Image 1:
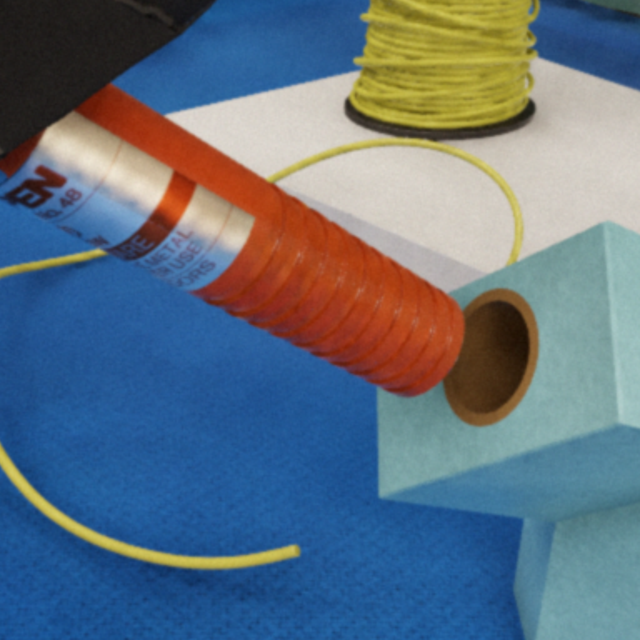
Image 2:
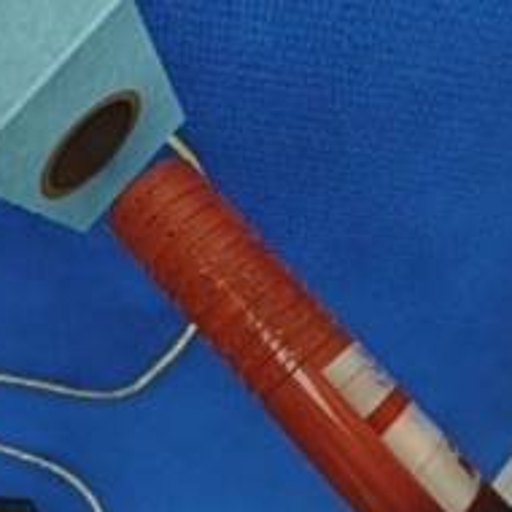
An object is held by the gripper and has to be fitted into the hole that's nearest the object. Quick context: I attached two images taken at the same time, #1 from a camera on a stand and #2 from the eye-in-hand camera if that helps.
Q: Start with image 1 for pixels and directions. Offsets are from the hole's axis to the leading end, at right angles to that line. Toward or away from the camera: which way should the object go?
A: Toward the camera

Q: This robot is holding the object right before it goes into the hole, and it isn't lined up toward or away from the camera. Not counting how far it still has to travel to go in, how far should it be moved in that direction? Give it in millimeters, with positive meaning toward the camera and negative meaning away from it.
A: +2.3 mm

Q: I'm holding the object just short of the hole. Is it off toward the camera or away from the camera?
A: It's off away from the camera.

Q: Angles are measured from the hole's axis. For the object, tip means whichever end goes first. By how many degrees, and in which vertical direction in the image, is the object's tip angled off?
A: 11° down

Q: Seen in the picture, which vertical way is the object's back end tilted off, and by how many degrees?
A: Up, 11°

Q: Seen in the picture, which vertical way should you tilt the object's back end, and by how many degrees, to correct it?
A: Down, 11°

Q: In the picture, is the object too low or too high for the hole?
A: It's too low in the picture.

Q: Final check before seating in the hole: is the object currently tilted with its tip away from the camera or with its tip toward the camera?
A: It is tilted with its tip 4° away from the camera.

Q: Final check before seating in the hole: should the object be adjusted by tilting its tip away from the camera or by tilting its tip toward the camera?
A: It should be adjusted by tilting its tip 4° toward the camera.
